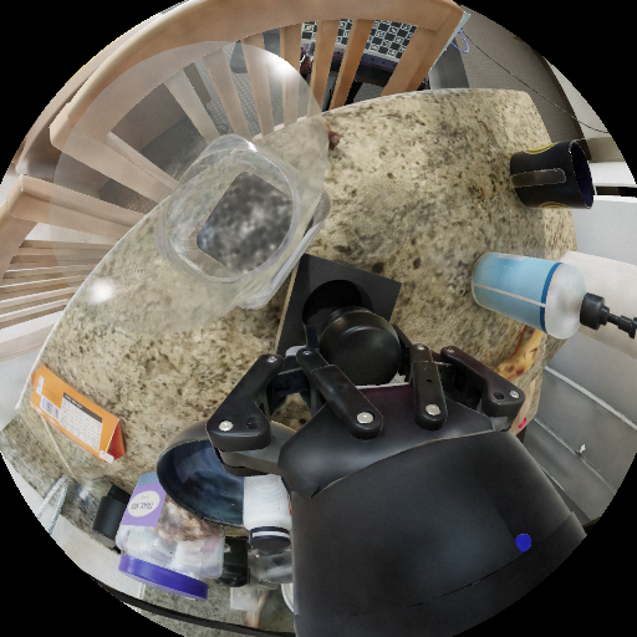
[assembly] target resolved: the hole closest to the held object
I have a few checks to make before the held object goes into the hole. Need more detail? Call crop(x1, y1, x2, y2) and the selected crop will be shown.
crop(260, 230, 430, 400)
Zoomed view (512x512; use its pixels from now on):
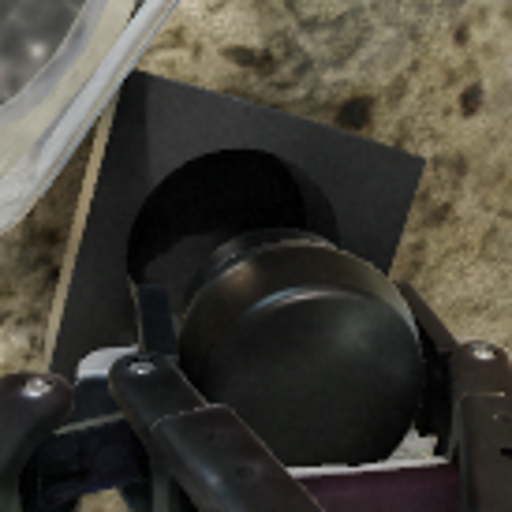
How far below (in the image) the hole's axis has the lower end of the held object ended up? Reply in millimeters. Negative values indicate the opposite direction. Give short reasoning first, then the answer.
Leading end at [274, 319], hole at [236, 258]
Gap along the axis ≈ 2.7 mm
Pushed straight in, it lands at [271, 315]
Its miss has a component of 58.8 px toward the bottom of the picture
Scale that way ≈ 3.86 px/mm
Offset = 58.8 / 3.86 = 15.2 mm
=> 15.2
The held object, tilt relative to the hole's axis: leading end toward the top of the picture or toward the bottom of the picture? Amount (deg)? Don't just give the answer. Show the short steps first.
Leading end at [274, 319]
30 mm back along its center line: [299, 369]
If it were straight, that would be at [312, 370]
The difference has a component of 1.4 px toward the top of the picture
At about 4.33 px/mm, that's 1.4 / 4.33 = 0.3 mm
Its back end leans asin(0.3 / 30) = 1° that way, so its leading end points toward the bottom of the picture
=> Down, 1°
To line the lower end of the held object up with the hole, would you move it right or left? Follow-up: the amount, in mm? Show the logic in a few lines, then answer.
Leading end at [274, 319], hole at [236, 258]
Gap along the axis ≈ 2.7 mm
Pushed straight in, it lands at [271, 315]
Its miss has a component of 36.4 px right
Scale that way ≈ 3.94 px/mm
Offset = 36.4 / 3.94 = 9.2 mm
=> Left, 9.2 mm
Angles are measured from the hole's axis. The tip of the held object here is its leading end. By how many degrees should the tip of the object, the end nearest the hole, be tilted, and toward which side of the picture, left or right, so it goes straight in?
6° to the left
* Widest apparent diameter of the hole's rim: 219 px
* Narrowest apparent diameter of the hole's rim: 204 px
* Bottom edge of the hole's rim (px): [233, 359]
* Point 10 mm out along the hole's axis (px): [246, 270]
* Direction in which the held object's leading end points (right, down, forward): [-0.05, -0.28, 0.96]
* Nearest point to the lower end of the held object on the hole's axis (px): [239, 261]
